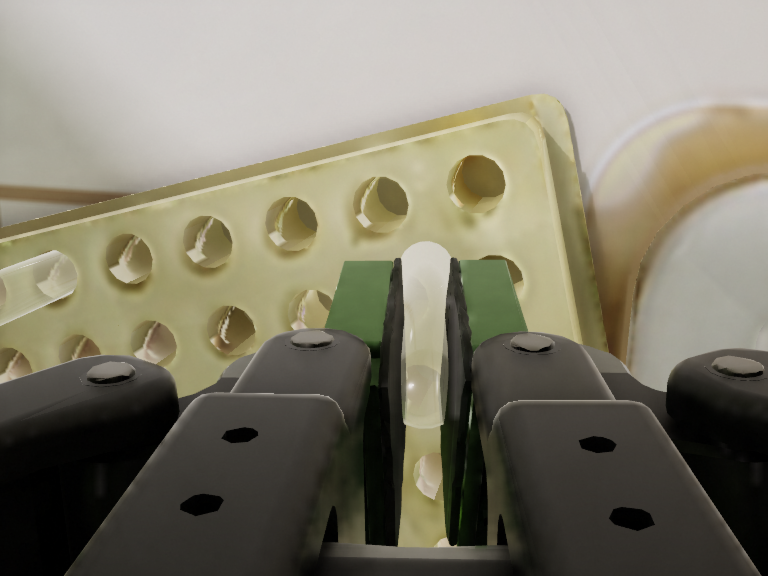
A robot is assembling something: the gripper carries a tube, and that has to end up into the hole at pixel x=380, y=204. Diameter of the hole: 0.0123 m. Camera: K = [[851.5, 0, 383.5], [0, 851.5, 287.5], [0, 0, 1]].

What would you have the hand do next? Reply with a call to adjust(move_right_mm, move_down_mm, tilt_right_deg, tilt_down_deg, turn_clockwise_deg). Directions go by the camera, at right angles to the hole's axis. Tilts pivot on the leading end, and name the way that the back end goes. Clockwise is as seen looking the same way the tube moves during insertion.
adjust(-10.8, -12.2, -11, 0, 0)
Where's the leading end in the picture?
[426, 266]
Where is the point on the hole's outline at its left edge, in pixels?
[352, 203]
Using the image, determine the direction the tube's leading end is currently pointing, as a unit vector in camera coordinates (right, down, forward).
[0.05, -0.27, 0.96]
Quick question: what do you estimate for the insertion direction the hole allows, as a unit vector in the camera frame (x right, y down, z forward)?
[0.24, -0.26, 0.94]
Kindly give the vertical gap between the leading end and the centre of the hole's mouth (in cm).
0.36 cm
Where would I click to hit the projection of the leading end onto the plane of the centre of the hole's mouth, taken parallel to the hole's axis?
[429, 262]
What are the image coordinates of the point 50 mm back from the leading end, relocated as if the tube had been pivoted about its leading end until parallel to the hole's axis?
[364, 341]
